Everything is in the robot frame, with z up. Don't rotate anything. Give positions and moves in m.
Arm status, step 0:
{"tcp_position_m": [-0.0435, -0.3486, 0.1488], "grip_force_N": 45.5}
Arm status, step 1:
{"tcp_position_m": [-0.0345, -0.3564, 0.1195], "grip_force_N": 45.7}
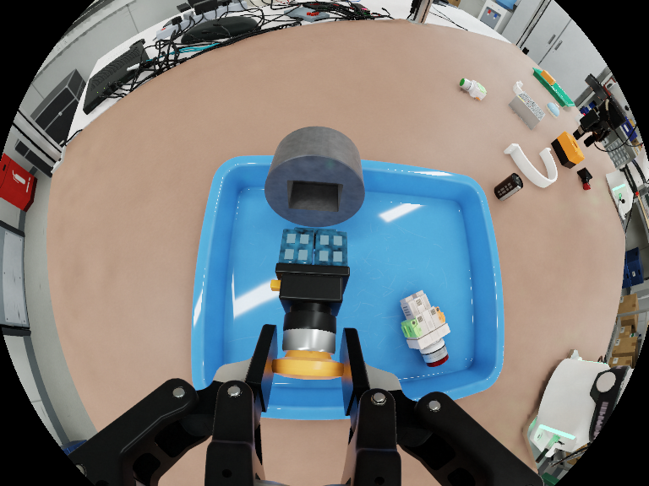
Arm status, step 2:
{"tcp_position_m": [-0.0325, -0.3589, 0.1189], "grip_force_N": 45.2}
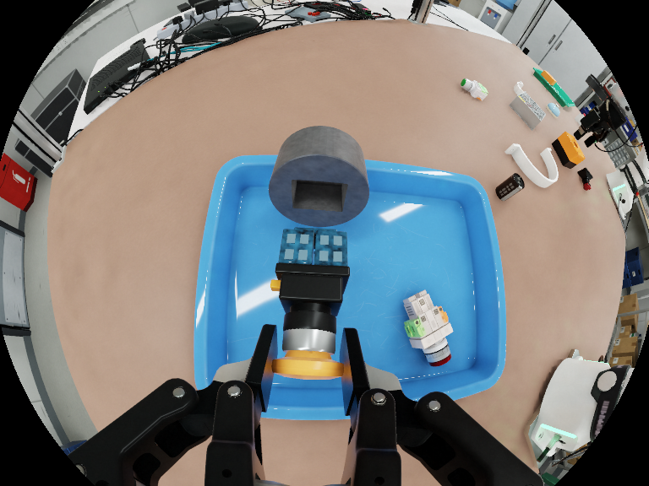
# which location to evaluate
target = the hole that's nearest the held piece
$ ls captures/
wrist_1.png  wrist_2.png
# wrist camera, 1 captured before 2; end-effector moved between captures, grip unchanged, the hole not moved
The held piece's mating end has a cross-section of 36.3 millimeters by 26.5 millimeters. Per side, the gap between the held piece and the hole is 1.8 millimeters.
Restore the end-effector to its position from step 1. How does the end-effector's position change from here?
[-0.0020, 0.0025, 0.0006]
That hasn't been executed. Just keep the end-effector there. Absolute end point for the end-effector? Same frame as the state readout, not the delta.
[-0.0325, -0.3589, 0.1189]
